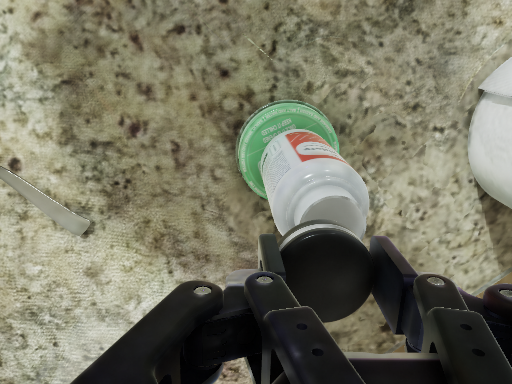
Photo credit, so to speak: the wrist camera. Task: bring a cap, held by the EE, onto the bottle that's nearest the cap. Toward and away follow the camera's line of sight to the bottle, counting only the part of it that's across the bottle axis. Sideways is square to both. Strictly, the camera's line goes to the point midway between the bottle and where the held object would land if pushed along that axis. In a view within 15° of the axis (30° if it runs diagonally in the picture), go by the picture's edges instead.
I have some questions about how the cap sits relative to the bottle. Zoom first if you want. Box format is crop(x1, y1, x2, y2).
crop(210, 150, 390, 330)
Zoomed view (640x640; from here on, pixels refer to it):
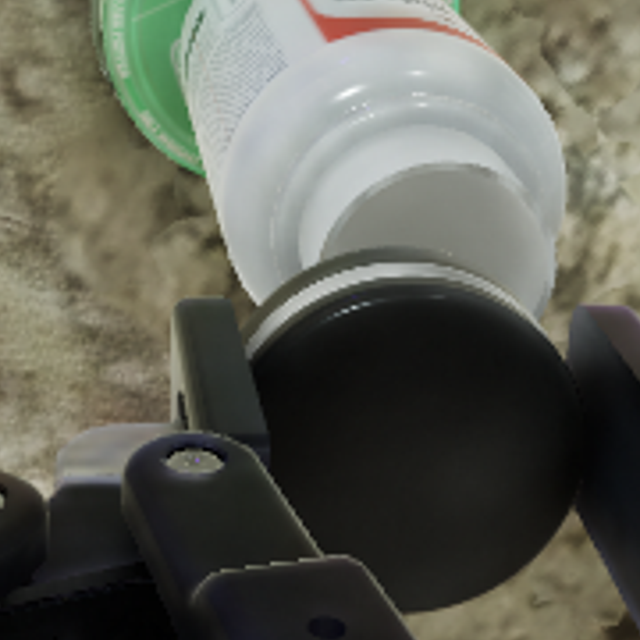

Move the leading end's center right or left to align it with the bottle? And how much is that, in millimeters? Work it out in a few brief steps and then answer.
Leading end at (386, 402), bottle at (436, 275)
Gap along the axis ≈ 19.3 mm
Pushed straight on, it lands at (353, 327)
Its miss has a component of 97.4 px left
Scale that way ≈ 7.73 px/mm
Offset = 97.4 / 7.73 = 12.6 mm
So: Right, 12.6 mm

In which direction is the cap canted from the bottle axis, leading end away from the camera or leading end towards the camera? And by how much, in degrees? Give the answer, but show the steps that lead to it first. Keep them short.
Leading end at (386, 402)
10 mm back along its center line: (401, 442)
If it were straight, that would be at (405, 448)
The difference has a component of 7.0 px towards the camera
At about 7.61 px/mm, that's 7.0 / 7.61 = 0.9 mm
Its tail end leans asin(0.9 / 10) = 5° that way, so its leading end points away from the camera
So: Away, 5°

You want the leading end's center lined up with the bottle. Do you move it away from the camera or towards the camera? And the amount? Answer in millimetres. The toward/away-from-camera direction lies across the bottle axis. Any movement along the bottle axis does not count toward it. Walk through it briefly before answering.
Leading end at (386, 402), bottle at (436, 275)
Gap along the axis ≈ 19.3 mm
Pushed straight on, it lands at (353, 327)
Its miss has a component of 10.3 px away from the camera
Scale that way ≈ 6.78 px/mm
Offset = 10.3 / 6.78 = 1.5 mm
So: Towards, 1.5 mm

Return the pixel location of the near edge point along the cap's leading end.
(313, 262)

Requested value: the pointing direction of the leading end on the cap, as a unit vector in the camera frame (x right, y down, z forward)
[-0.02, -0.28, 0.96]

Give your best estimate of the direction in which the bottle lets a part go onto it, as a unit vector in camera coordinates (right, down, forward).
[-0.08, -0.35, 0.93]
